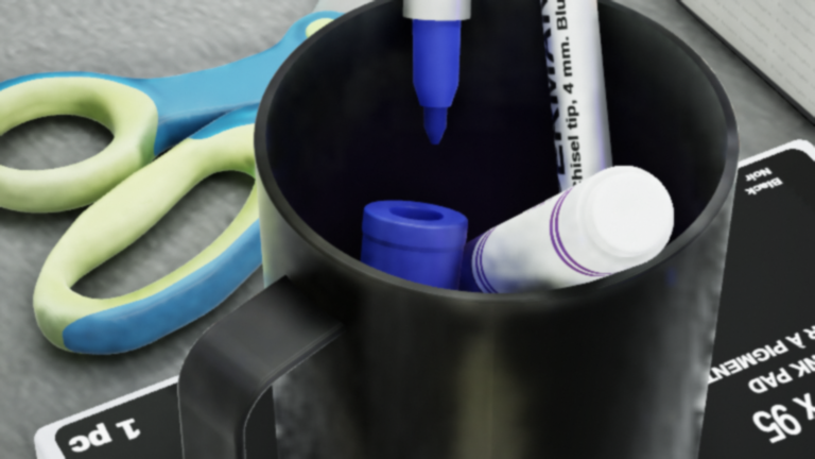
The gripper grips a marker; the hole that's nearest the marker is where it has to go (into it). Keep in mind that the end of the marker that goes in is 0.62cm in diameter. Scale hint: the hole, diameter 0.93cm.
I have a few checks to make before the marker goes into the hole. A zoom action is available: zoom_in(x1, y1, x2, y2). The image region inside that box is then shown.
zoom_in(280, 0, 640, 360)
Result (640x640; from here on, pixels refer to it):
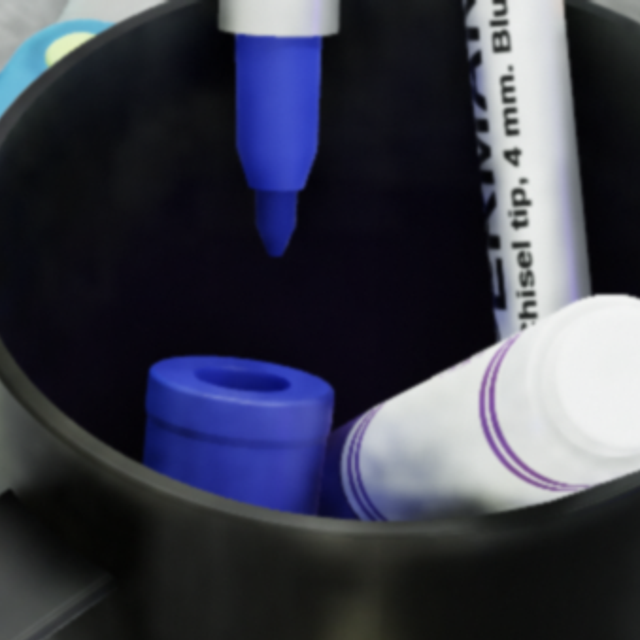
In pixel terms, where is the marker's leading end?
[275, 255]
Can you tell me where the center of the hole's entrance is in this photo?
[242, 379]
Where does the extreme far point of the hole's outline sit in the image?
[243, 368]
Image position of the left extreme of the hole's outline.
[195, 373]
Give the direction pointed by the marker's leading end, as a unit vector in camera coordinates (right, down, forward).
[-0.02, 0.98, 0.19]
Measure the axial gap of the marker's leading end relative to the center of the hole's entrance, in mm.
13 mm
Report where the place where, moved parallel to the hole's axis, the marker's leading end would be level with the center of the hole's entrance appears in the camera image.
[260, 377]
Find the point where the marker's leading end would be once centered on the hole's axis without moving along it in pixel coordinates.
[256, 256]
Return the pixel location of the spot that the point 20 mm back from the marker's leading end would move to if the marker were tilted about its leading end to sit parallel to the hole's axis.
[297, 62]
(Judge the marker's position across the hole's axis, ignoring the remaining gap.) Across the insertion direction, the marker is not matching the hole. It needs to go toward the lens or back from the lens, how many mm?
Toward the lens, 1 mm.
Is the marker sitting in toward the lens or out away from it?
out
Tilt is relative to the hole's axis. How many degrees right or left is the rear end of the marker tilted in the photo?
5° left.
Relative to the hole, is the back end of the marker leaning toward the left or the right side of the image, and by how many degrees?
Toward the left side, 5 degrees
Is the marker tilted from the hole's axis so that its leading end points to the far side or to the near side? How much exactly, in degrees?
Near side, 3°
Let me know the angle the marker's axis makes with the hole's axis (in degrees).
6°
